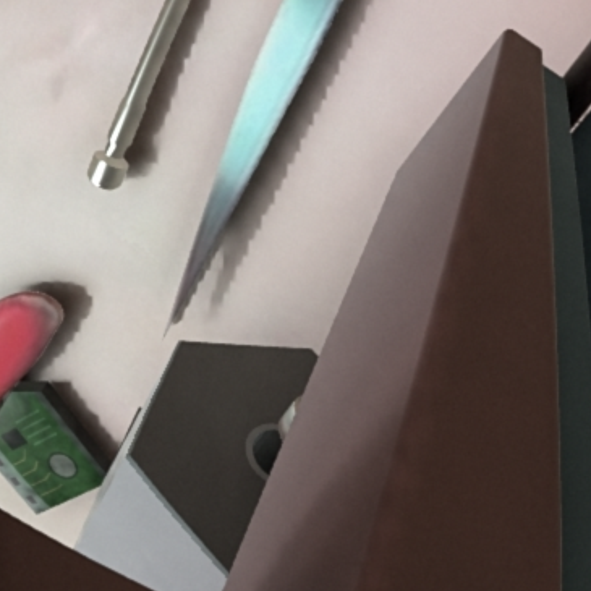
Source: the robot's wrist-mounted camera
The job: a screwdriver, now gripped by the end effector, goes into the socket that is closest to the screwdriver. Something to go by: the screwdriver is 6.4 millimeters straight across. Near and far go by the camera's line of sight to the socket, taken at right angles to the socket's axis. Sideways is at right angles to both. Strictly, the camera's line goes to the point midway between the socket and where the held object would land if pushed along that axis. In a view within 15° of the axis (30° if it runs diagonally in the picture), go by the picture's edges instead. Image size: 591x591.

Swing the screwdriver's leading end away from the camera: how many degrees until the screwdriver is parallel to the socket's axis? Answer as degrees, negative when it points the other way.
10
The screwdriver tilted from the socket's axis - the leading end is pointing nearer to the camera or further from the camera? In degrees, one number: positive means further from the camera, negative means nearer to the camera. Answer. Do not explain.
-10
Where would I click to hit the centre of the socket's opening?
x=280, y=455
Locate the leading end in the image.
x=297, y=438
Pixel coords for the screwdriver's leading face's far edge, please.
x=307, y=426
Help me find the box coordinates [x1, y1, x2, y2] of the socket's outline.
[252, 429, 307, 481]
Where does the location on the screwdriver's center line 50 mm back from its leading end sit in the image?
x=544, y=132
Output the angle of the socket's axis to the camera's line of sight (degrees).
39 degrees
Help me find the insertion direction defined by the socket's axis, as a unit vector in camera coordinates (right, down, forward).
[-0.52, 0.71, 0.48]
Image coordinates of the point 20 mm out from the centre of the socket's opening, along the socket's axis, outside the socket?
x=349, y=371
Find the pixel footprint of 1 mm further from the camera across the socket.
5.9
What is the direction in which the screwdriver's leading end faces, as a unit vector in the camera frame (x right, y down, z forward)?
[-0.57, 0.76, 0.32]
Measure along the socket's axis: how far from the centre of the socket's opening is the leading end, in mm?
4.7 mm
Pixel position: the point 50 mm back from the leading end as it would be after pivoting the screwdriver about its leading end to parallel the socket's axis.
x=527, y=154
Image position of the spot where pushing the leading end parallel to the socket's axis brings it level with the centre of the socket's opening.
x=282, y=455
